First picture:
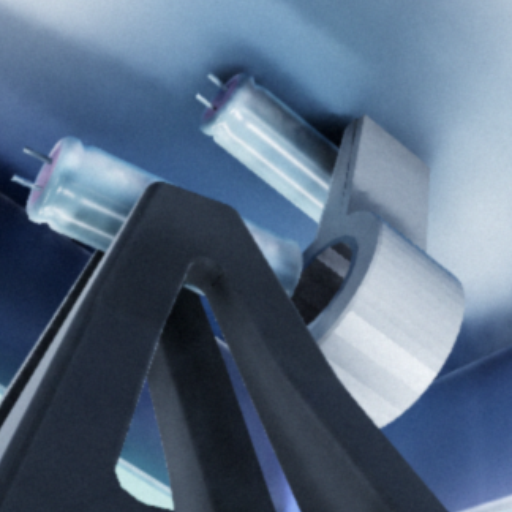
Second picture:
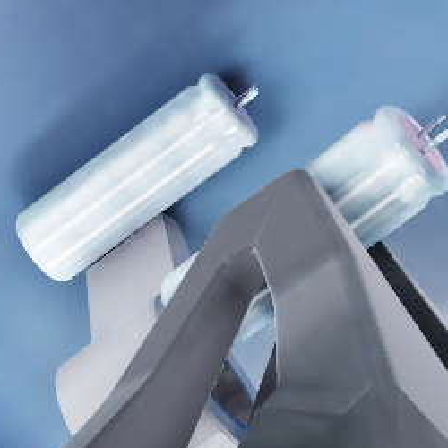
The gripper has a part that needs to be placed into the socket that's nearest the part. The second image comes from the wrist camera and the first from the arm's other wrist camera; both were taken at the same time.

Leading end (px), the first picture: [281, 282]
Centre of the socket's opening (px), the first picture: [314, 287]
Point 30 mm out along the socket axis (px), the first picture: [157, 171]
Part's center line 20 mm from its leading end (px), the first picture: [170, 232]
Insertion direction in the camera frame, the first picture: [0.74, 0.60, 0.30]
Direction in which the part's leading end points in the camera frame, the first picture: [0.82, 0.43, 0.37]
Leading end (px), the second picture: [191, 318]
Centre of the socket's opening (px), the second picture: [219, 376]
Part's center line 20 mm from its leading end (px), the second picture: [299, 235]
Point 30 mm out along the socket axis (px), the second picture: [393, 250]
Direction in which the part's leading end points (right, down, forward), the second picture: [-0.73, 0.56, 0.39]
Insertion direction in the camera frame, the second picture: [-0.79, 0.58, 0.20]
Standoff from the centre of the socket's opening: 0.002 m
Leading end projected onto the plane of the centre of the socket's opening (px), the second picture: [182, 325]
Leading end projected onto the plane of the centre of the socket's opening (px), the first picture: [290, 288]

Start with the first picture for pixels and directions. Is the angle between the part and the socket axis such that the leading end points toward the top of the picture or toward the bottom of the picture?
Up

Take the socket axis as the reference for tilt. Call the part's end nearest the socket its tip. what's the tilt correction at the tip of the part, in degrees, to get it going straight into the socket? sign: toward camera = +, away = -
+3°

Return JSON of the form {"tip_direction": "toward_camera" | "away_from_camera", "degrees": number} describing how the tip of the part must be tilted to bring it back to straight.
{"tip_direction": "toward_camera", "degrees": 3}

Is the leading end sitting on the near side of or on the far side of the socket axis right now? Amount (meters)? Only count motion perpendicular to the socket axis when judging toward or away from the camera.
Far side, 0.009 m

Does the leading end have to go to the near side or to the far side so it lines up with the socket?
Near side

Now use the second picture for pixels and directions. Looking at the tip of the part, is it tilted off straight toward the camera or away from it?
Away
